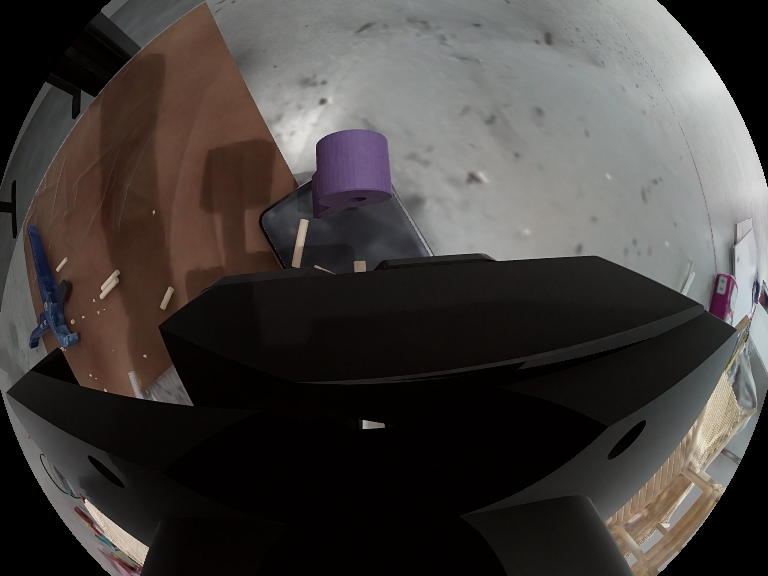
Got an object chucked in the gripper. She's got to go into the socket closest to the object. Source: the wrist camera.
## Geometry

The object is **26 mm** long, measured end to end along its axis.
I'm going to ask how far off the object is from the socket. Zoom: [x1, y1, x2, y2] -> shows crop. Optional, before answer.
[300, 190, 410, 300]
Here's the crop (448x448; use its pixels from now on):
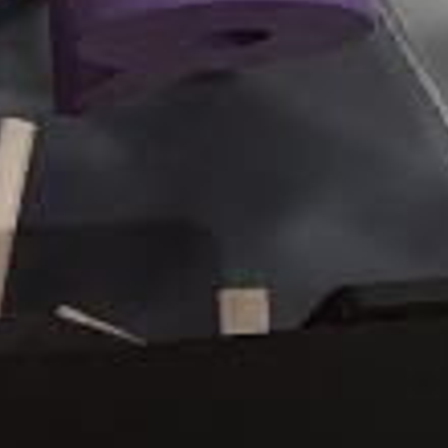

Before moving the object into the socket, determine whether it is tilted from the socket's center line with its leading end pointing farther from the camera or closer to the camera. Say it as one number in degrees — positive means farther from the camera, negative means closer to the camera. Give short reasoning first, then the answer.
If it were straight, the object would be seen about 90° from end-on
It's seen about 90° from end-on
Its rear end leans 90 - 90 = 0°
Answer: 0

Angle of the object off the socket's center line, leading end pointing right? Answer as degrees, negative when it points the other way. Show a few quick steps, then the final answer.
Leading end at (241, 289)
10 mm back along its center line: (250, 387)
If it were straight, that would be at (250, 388)
The difference has a component of 0.6 px right
At about 9.88 px/mm, that's 0.6 / 9.88 = 0.1 mm
Its rear end leans asin(0.1 / 10) = 1° that way, so its leading end points left
Answer: -1
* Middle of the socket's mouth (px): (225, 39)
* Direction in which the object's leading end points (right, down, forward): [-0.08, -0.99, -0.10]
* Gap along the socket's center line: 26.1 mm
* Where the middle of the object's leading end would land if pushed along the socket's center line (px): (222, 36)
